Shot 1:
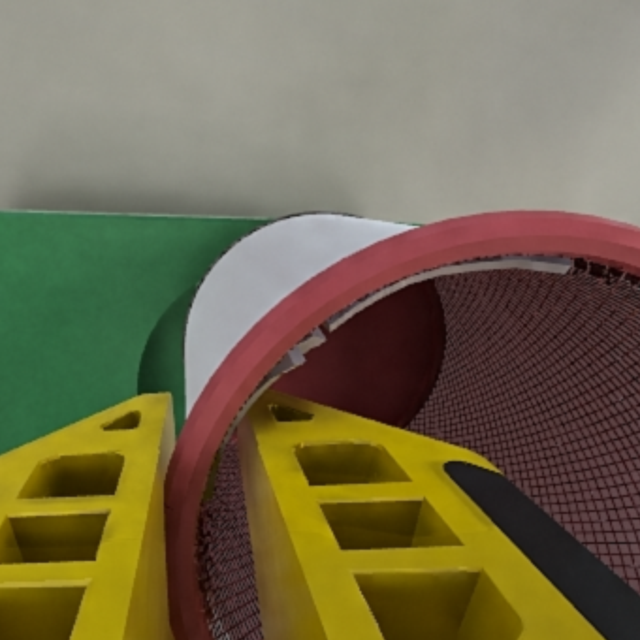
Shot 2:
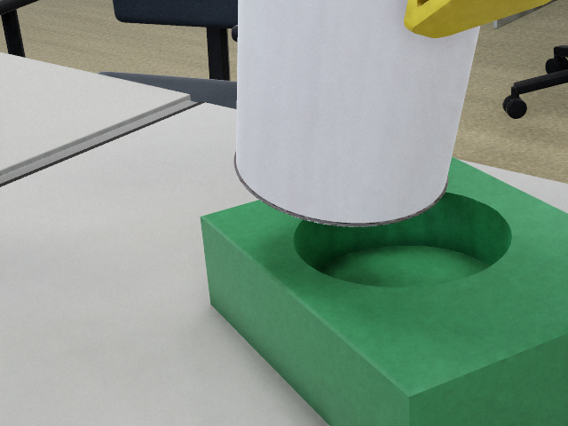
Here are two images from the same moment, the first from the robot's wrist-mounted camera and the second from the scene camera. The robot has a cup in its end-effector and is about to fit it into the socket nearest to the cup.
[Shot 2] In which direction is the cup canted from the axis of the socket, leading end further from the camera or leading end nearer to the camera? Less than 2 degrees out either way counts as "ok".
further
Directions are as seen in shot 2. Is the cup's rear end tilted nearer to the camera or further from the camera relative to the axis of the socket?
nearer
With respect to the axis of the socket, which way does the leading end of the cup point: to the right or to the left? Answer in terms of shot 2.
left
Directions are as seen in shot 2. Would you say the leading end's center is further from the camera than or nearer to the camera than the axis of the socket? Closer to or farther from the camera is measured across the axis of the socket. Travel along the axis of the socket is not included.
nearer
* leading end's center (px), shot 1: (313, 343)
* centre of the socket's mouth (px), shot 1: (254, 382)
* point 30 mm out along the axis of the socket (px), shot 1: (288, 412)
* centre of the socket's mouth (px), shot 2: (401, 233)
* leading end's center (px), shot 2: (340, 169)
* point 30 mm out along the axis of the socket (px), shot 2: (399, 162)
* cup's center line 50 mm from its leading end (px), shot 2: (354, 46)
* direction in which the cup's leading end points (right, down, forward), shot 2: [-0.07, 0.83, 0.55]
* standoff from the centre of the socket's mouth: 31 mm
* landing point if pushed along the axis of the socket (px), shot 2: (344, 242)
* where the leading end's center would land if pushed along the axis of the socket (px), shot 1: (275, 322)
